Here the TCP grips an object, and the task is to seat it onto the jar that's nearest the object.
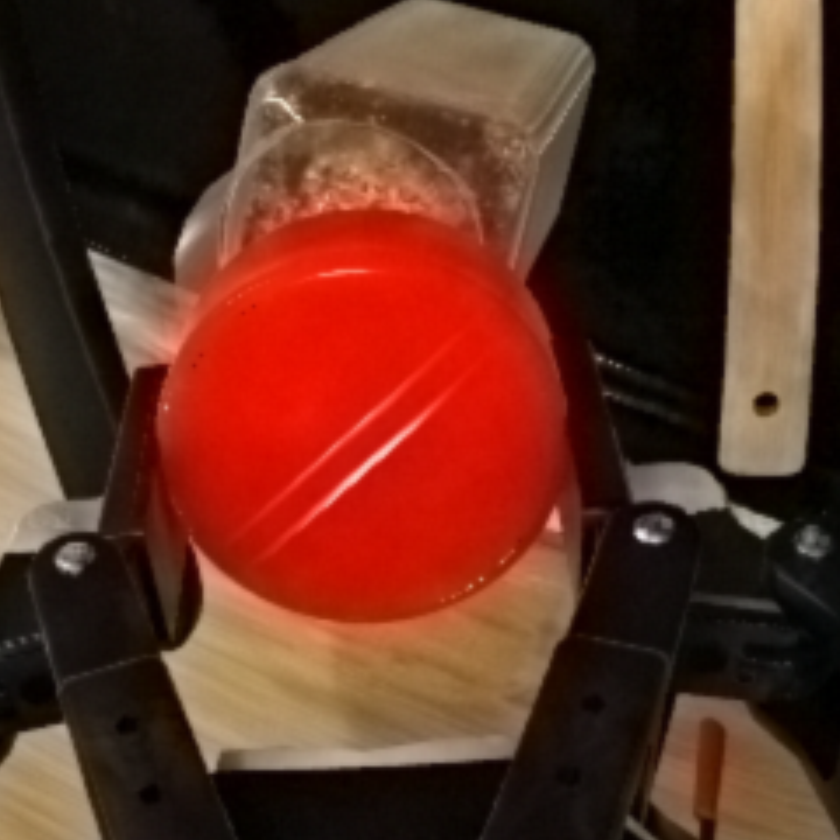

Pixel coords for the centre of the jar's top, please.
[308, 299]
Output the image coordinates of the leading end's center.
[366, 392]
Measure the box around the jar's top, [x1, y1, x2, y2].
[174, 153, 454, 433]
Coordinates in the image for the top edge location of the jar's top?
[306, 153]
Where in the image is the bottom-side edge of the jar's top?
[311, 432]
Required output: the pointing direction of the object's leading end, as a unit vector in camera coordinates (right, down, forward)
[0.03, -0.22, 0.97]
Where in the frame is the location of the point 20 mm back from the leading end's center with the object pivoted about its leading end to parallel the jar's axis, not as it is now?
[322, 453]
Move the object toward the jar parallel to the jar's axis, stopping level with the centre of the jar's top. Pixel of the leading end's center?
[410, 328]
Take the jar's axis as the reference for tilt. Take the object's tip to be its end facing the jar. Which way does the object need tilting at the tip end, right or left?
Right
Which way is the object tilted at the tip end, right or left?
Left
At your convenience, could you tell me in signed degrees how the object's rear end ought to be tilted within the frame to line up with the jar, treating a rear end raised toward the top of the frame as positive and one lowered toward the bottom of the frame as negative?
-3°
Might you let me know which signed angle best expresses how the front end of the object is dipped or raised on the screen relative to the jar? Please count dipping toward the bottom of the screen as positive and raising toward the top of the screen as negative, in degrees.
+3°
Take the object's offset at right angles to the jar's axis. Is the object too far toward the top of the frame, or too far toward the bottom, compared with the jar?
Too far toward the bottom
